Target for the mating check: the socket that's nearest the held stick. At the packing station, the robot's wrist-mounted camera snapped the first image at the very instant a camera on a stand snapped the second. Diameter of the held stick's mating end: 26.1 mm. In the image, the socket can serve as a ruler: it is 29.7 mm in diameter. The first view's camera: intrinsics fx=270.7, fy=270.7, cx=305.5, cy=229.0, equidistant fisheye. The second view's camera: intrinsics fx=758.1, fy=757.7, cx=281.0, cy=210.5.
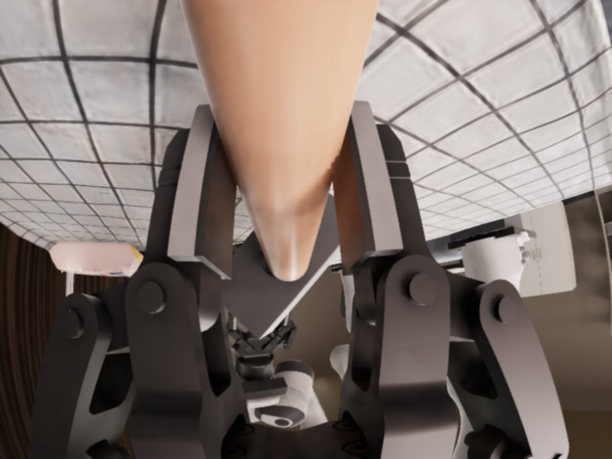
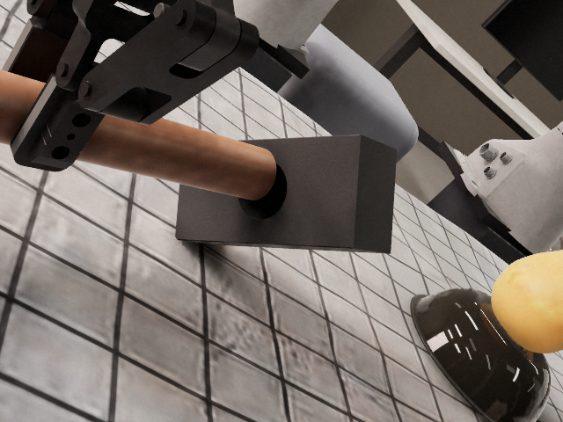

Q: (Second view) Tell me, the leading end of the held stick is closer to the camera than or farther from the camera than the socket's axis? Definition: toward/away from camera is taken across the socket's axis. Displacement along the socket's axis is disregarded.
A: Farther
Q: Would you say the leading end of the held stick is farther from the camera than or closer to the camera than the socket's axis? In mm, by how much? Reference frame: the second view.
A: 2.0 mm farther
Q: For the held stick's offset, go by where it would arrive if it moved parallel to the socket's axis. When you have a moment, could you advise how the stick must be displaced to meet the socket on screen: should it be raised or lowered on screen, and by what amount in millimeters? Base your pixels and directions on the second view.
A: Lowered, 6.8 mm
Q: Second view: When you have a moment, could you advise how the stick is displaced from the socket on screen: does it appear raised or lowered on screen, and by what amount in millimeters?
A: Raised, 6.8 mm
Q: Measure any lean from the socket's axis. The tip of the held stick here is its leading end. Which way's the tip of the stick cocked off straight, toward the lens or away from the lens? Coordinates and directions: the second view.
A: Toward
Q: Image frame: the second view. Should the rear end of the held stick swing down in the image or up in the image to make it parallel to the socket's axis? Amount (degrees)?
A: 0.7° down
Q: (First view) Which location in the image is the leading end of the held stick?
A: (288, 261)
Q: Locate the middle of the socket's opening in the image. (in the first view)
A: (280, 256)
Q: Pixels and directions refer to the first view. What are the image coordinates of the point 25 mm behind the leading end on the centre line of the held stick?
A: (288, 251)
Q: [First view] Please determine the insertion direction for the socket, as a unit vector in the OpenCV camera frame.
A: [0.10, 0.23, 0.97]
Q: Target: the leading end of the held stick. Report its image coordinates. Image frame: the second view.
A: (258, 174)
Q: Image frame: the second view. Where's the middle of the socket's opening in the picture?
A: (261, 189)
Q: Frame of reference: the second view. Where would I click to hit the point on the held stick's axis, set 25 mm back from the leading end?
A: (220, 164)
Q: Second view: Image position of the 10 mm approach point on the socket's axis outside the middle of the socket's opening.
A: (249, 186)
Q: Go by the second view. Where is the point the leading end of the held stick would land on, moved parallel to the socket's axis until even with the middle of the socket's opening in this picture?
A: (261, 175)
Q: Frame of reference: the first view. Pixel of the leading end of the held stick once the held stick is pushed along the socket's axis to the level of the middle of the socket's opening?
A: (289, 262)
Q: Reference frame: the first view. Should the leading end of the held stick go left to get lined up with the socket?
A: Yes
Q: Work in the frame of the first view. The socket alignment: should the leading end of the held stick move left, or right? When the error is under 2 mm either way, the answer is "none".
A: Left
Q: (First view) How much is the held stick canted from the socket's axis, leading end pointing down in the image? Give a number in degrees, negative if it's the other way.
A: 6.2
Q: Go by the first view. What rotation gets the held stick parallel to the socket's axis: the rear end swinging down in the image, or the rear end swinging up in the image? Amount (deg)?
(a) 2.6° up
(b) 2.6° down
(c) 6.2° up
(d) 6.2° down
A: d
